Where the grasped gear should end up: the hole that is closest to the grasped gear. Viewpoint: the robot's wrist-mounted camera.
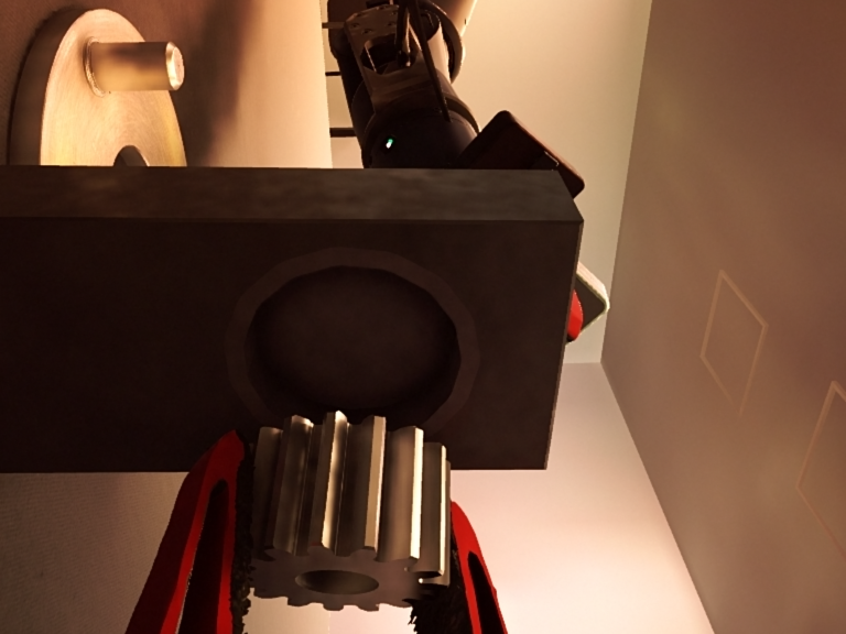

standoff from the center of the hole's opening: 15.0 mm
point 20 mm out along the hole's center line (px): (348, 421)
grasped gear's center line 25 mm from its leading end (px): (337, 581)
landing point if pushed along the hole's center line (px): (352, 413)
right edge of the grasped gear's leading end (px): (449, 466)
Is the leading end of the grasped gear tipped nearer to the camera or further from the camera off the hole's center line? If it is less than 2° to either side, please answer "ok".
nearer
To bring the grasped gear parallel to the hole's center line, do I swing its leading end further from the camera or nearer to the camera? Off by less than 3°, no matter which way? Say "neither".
further
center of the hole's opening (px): (353, 361)
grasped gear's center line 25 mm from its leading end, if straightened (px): (341, 555)
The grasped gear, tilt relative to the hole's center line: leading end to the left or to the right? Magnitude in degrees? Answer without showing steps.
right, 1°
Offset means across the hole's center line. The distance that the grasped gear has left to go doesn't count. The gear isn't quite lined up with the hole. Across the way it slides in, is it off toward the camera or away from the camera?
away
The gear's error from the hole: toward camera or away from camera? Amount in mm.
Away from camera, 14.4 mm.
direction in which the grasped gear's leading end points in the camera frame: [0.03, -0.81, 0.59]
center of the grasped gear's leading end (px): (349, 459)
